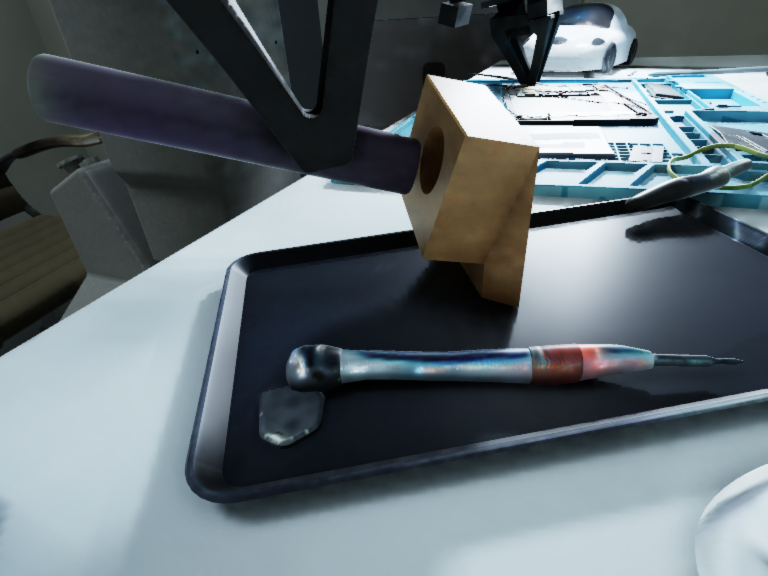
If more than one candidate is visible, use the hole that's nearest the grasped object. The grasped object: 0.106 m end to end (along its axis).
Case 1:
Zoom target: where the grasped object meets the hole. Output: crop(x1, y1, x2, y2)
crop(170, 0, 540, 370)
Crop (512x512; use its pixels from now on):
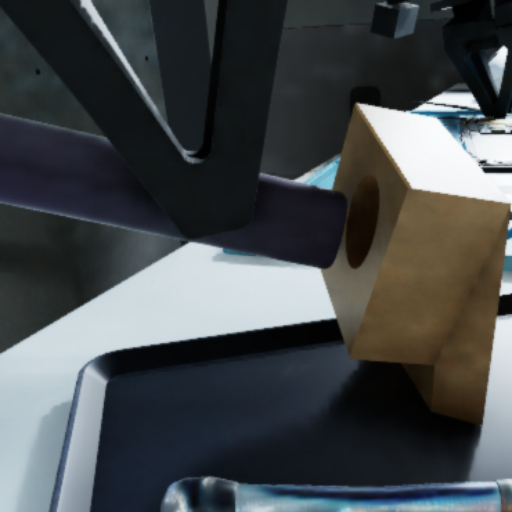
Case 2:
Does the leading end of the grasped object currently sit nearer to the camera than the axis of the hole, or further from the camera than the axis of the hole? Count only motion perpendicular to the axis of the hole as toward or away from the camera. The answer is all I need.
further
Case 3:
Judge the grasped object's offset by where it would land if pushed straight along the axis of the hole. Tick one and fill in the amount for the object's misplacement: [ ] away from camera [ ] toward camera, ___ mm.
Away from camera, 2.9 mm
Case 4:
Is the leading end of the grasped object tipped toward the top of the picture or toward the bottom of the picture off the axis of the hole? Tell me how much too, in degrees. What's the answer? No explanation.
4° down
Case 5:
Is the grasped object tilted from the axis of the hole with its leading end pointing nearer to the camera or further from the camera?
nearer
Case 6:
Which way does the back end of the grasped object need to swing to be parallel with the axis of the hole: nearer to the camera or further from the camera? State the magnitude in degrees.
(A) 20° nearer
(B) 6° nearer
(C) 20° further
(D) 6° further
B
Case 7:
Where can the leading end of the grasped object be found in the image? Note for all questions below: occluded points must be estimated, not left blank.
(336, 232)
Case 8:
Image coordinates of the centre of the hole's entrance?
(361, 223)
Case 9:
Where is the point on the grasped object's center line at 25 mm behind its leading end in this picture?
(229, 209)
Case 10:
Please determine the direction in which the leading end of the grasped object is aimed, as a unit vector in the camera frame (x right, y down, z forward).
[0.97, 0.15, 0.18]
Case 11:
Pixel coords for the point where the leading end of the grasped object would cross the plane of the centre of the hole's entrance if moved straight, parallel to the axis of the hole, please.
(355, 234)
